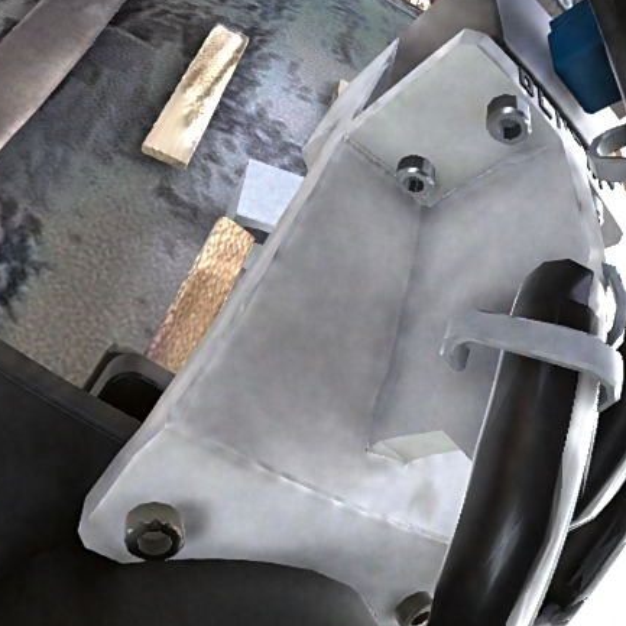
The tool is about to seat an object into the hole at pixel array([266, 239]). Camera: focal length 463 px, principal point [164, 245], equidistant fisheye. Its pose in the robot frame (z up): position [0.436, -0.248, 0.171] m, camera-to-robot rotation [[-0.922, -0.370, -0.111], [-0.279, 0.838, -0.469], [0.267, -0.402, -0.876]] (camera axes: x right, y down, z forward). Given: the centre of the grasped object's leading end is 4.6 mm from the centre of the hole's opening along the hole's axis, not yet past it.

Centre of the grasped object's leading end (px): [236, 228]
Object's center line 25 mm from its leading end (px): [206, 287]
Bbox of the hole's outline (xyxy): [242, 228, 290, 250]
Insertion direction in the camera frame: [0.28, -0.84, 0.47]
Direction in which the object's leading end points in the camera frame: [0.47, -0.82, 0.32]
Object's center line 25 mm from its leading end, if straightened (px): [221, 289]
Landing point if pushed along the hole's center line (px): [239, 218]
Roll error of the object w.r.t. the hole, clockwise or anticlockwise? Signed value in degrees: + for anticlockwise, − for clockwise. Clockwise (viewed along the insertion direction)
-19
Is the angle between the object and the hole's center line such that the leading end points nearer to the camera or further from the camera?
Nearer
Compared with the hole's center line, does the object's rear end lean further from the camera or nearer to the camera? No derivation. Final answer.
Further
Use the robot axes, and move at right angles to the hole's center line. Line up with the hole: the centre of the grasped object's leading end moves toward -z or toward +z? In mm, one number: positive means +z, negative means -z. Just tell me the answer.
-6
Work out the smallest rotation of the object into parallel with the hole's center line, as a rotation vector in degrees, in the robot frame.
[10, 0, 10]
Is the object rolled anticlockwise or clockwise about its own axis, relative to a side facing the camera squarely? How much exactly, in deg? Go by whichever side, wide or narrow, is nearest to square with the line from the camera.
20 degrees clockwise
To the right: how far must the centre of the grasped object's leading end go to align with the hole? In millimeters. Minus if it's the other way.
12
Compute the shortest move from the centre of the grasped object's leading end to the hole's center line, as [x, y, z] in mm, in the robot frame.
[-14.3, 0.0, -5.7]
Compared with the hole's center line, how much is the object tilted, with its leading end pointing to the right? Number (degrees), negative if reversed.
12
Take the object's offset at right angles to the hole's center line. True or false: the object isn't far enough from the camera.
True
